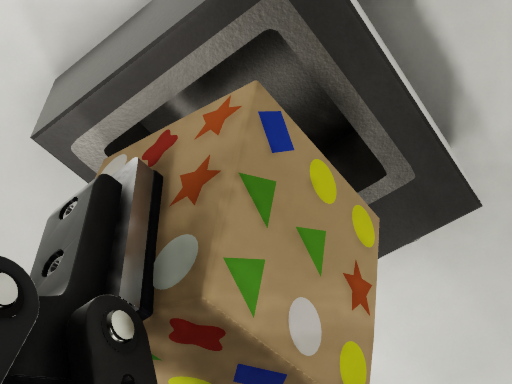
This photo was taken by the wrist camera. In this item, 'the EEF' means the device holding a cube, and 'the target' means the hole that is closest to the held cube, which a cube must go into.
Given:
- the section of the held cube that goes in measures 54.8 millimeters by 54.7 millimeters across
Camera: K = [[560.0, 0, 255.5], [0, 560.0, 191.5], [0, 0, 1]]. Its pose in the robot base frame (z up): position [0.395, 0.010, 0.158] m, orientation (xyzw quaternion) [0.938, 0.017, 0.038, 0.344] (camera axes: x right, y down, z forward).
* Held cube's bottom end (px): (240, 185)
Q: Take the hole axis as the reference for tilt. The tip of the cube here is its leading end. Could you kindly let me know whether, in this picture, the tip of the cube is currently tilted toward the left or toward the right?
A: The tip is tilted toward the right.
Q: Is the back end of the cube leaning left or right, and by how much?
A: Left, 13.2°
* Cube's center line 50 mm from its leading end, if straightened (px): (250, 345)
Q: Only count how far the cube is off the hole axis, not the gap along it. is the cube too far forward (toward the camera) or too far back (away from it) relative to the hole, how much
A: too far forward, 1 mm
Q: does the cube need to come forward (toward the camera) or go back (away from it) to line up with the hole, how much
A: back, 1 mm
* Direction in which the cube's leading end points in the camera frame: [0.16, -0.76, 0.63]
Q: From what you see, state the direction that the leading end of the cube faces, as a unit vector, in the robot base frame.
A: [0.21, 0.19, -0.96]
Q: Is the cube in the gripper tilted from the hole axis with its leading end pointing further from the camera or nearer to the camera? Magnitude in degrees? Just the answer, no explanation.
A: Nearer, 9.7 deg
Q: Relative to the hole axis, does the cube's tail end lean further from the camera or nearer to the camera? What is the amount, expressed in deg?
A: Further, 9.7 deg
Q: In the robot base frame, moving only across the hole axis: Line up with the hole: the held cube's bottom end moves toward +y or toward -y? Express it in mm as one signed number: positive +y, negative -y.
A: 0
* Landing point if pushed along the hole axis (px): (239, 161)
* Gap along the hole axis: 11 mm
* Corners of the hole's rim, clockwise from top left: (98, 150), (274, 23), (389, 174), (231, 262)
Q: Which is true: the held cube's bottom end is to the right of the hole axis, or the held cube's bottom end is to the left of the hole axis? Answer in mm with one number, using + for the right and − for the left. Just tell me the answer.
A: -3
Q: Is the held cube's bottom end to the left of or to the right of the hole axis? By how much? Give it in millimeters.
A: Left, 3 mm
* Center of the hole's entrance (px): (249, 163)
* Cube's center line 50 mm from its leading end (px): (198, 364)
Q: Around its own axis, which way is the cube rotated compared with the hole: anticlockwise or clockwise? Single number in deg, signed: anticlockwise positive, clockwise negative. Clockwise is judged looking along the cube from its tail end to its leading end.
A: 1.2
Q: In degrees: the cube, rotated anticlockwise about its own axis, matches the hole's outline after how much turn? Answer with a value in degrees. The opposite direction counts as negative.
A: -1.2
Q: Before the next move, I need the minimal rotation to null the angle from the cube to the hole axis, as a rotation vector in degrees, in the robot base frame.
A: [-11, 12, 0]
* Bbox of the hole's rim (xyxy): [98, 23, 389, 262]
